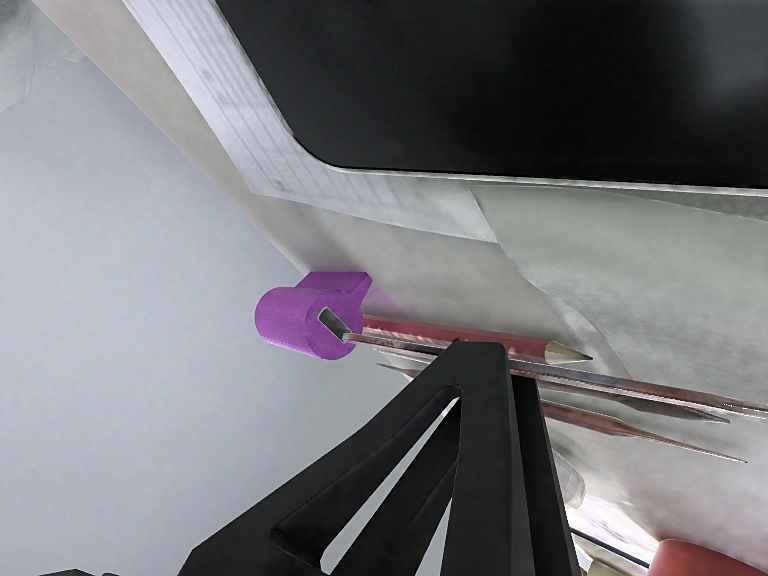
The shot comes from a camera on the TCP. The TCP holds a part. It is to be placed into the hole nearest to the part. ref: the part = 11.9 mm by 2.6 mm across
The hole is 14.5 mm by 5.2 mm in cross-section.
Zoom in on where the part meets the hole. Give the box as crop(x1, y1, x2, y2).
crop(310, 260, 470, 420)
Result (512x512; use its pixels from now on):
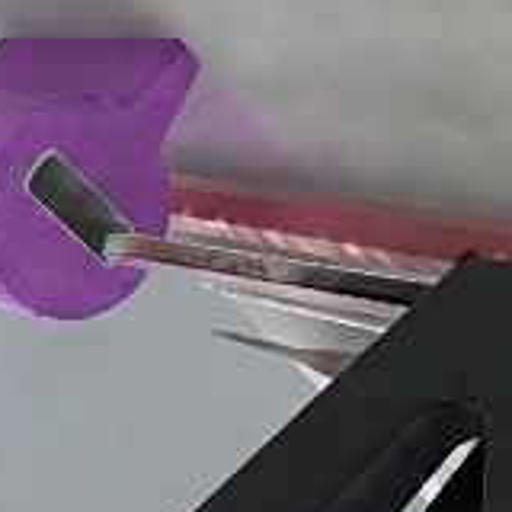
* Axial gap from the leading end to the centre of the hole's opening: 2.4 mm

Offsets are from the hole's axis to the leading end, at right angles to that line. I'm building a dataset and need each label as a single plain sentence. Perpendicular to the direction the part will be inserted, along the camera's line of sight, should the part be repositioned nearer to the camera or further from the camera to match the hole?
It should be repositioned nearer to the camera.

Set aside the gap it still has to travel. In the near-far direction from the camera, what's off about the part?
It's too far from the camera.
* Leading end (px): [115, 249]
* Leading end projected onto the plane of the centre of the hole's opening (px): [103, 246]

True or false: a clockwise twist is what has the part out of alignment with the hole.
False

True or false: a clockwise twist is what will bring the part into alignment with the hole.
True

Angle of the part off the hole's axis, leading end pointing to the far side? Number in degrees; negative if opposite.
-7

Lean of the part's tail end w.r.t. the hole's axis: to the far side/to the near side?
Far side
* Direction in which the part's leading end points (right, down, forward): [-0.71, -0.03, 0.70]

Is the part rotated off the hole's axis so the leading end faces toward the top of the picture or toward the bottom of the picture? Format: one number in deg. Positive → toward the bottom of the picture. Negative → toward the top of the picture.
1

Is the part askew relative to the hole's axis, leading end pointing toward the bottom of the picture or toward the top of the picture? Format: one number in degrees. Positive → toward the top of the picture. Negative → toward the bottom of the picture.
-1
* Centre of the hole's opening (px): [80, 208]
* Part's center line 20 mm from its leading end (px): [244, 271]
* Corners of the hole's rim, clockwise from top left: [51, 149], [134, 229], [108, 266], [23, 187]
